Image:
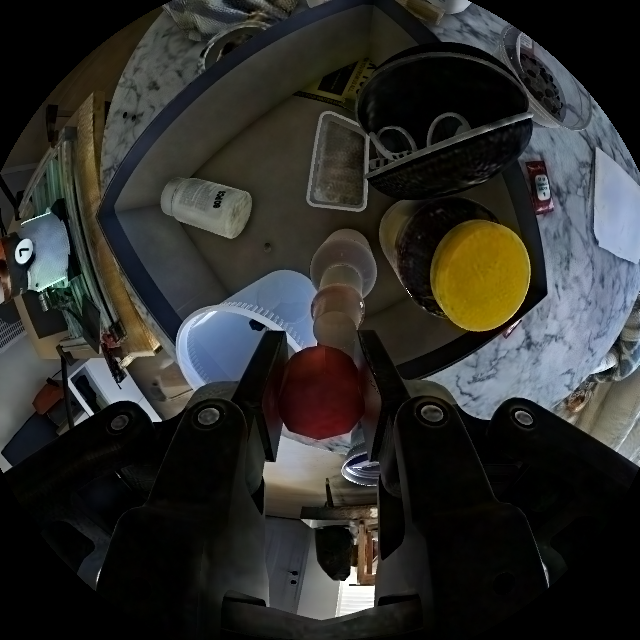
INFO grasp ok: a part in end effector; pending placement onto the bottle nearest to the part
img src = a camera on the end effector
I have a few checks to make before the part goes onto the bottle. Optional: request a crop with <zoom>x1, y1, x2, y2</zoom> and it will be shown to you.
<zoom>230, 270, 390, 430</zoom>
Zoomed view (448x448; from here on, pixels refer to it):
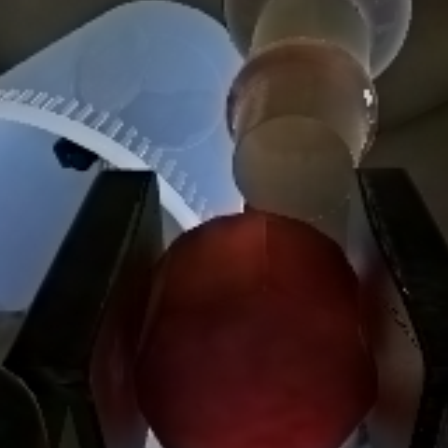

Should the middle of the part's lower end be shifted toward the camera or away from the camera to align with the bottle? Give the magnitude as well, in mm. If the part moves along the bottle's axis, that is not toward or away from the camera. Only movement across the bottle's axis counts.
Toward, 2 mm

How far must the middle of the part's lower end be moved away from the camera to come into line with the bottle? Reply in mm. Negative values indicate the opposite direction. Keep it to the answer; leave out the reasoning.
-2

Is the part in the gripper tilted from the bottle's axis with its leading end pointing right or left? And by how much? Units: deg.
Left, 7 degrees

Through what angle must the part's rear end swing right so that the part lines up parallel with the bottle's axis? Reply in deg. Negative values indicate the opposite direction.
-7

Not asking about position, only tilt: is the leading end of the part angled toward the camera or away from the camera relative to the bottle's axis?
Away

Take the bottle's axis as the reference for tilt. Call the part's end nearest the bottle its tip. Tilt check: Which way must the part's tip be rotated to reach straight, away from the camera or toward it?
The tip must be rotated 6° toward the camera.

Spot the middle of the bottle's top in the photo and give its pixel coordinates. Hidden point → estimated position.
[293, 171]

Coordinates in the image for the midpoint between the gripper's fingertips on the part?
[250, 241]

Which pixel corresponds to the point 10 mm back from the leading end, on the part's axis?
[254, 365]

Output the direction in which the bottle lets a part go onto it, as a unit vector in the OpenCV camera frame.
[0.13, -0.45, 0.88]

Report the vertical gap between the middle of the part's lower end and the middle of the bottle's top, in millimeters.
28 mm
